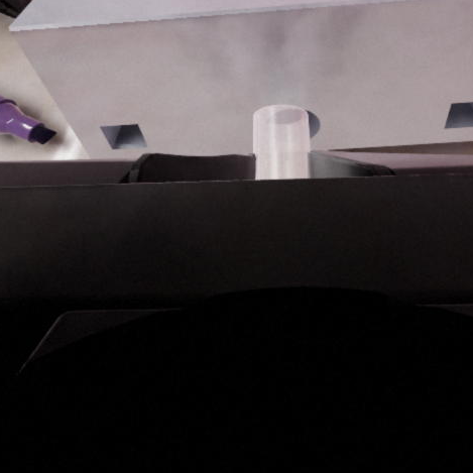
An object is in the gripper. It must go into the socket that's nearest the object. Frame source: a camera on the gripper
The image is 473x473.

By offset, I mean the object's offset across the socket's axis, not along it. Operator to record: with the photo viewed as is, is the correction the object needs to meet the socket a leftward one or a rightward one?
Rightward
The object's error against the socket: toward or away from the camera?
Toward
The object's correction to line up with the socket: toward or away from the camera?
Away
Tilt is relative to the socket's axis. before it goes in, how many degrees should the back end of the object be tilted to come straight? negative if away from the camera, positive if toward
+16°
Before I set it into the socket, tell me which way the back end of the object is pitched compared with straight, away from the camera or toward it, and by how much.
Away from the camera by 16°
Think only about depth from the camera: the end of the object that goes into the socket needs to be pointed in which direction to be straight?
Away from the camera
